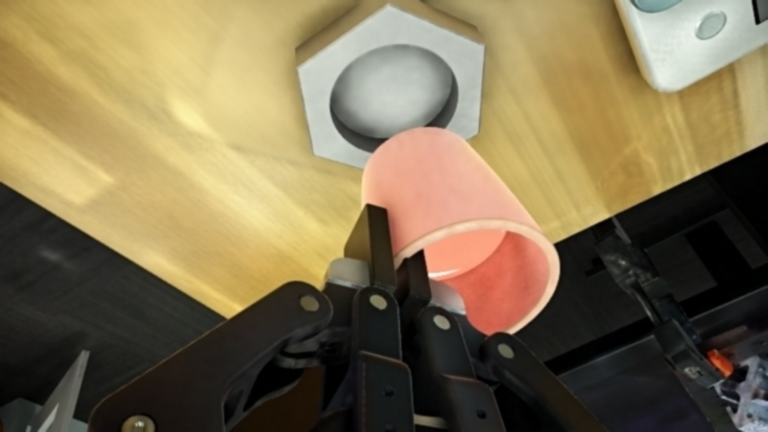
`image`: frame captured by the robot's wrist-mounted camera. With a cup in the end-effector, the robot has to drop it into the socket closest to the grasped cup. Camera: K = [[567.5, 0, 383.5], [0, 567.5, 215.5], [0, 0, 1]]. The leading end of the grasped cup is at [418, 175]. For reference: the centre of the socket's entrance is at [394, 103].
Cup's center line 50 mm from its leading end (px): [452, 260]
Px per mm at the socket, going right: 2.4
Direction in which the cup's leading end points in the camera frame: [-0.18, -0.64, 0.74]
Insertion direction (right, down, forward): [-0.13, -0.70, 0.70]
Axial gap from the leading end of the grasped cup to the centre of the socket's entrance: 29.0 mm
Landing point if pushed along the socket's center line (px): [407, 132]
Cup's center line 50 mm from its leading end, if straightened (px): [443, 269]
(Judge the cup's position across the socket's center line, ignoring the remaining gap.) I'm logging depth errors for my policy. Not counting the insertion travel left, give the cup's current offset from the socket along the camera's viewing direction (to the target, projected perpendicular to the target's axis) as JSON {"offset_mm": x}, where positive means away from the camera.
{"offset_mm": 16.4}
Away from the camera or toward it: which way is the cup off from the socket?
away
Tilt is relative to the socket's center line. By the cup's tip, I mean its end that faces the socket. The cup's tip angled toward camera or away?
away
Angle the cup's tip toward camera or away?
toward
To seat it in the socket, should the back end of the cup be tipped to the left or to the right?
left
